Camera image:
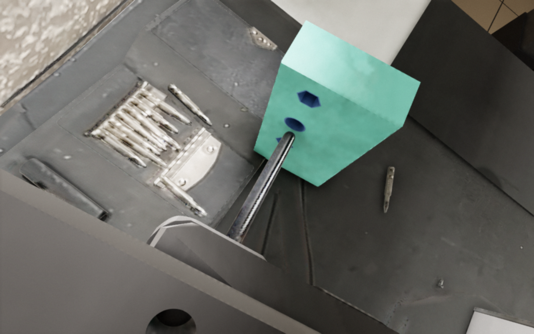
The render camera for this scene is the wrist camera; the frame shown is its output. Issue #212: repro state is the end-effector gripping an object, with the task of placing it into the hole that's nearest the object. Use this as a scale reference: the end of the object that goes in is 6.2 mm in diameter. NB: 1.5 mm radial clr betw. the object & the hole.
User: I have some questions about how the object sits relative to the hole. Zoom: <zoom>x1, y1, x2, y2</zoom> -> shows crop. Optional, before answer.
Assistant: <zoom>240, 100, 350, 210</zoom>
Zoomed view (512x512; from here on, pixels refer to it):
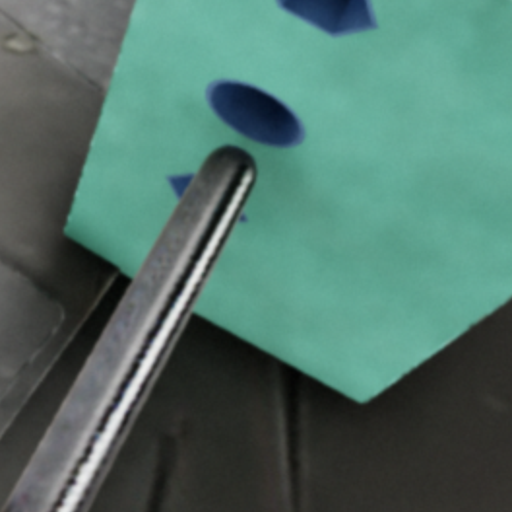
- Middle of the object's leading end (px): (242, 149)
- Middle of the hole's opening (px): (254, 114)
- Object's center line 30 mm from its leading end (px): (92, 424)
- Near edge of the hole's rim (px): (265, 93)
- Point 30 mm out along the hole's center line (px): (105, 390)
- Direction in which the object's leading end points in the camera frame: [0.47, -0.85, 0.25]
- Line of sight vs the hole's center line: 63.2°
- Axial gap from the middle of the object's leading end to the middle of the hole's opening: 2 mm
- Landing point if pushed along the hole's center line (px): (250, 134)
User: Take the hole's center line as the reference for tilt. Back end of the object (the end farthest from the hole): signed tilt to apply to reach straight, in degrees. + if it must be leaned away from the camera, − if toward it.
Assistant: -3.5°
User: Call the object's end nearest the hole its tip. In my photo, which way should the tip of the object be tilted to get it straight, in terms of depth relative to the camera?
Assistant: Away from the camera
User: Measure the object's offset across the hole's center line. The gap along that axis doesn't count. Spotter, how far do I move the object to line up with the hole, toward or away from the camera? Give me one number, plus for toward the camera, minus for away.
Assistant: +4 mm
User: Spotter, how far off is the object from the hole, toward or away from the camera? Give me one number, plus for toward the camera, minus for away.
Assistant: -4 mm
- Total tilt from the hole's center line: 3.5°
